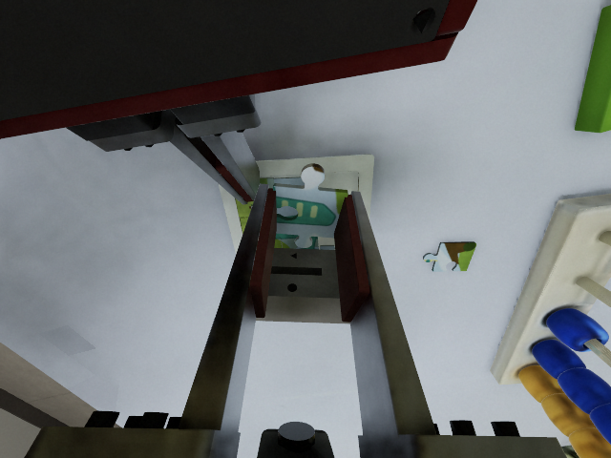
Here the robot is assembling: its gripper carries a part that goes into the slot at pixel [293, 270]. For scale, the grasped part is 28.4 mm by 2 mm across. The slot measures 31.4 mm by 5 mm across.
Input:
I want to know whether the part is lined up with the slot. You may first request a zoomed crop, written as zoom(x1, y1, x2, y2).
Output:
zoom(200, 130, 390, 320)
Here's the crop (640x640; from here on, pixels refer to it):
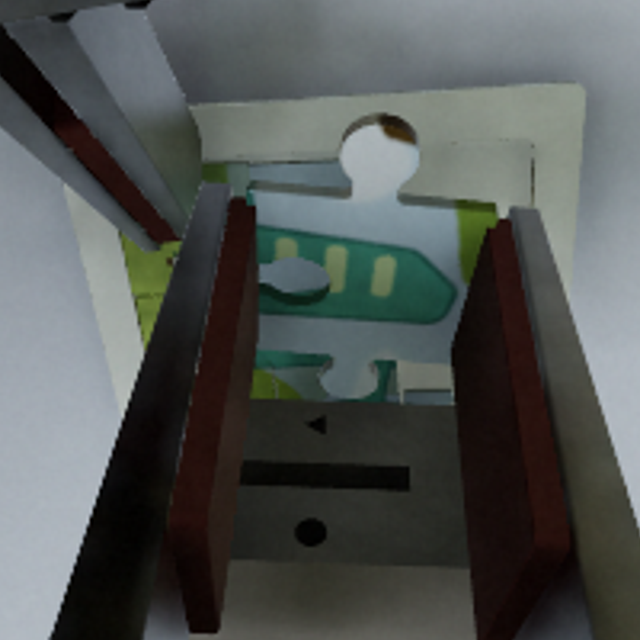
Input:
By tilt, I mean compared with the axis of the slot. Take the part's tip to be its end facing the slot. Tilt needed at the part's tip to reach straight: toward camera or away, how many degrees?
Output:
Toward, 7°
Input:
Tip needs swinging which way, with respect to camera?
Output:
Toward the camera.
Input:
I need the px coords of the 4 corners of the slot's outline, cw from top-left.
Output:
(222, 459), (409, 466), (410, 491), (217, 484)
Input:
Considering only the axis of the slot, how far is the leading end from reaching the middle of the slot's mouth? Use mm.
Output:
18.3 mm
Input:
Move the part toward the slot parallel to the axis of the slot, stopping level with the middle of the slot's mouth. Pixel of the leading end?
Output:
(344, 467)
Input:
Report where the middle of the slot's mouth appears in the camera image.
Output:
(314, 475)
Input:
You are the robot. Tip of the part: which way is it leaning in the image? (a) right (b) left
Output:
b
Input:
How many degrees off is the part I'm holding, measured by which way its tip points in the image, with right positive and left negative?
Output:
-3°
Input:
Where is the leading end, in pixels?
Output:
(347, 393)
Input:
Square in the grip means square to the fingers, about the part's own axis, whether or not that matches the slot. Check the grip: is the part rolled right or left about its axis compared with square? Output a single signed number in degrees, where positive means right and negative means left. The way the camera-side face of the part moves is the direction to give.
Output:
-1
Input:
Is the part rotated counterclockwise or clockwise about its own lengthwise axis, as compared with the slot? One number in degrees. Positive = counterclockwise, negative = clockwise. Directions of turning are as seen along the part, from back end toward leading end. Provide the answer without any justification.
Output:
-1
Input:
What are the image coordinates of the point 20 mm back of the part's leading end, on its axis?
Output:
(359, 306)
